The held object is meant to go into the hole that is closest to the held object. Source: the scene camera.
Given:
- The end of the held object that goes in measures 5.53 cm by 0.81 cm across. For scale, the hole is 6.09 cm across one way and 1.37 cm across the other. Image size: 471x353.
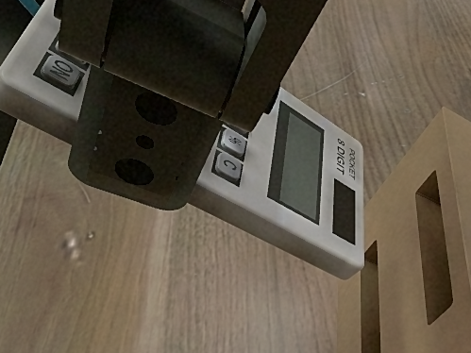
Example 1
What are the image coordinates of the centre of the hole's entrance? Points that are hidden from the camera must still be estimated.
[432, 241]

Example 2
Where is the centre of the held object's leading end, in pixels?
[357, 208]

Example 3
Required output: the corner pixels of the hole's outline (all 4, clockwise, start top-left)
[435, 167], [453, 303], [427, 327], [414, 192]

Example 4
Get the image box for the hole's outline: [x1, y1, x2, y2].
[414, 167, 453, 327]

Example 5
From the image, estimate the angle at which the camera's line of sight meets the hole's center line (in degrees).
63

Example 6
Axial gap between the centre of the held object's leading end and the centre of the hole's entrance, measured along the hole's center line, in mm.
28.1 mm

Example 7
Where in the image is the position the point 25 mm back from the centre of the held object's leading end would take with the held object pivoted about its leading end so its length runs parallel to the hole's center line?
[278, 175]

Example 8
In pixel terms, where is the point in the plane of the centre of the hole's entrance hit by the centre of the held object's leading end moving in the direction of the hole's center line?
[432, 240]

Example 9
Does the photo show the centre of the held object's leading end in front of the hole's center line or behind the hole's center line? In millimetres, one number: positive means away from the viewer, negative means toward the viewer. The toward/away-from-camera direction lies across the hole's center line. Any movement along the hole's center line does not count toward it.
0.0

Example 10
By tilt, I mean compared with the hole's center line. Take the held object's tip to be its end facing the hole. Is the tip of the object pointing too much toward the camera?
No

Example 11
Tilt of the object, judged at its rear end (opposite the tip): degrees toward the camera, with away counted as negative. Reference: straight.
7°

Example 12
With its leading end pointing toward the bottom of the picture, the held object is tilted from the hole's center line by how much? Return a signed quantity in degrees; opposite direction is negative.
+8

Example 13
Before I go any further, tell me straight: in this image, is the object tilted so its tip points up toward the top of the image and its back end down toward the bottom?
No
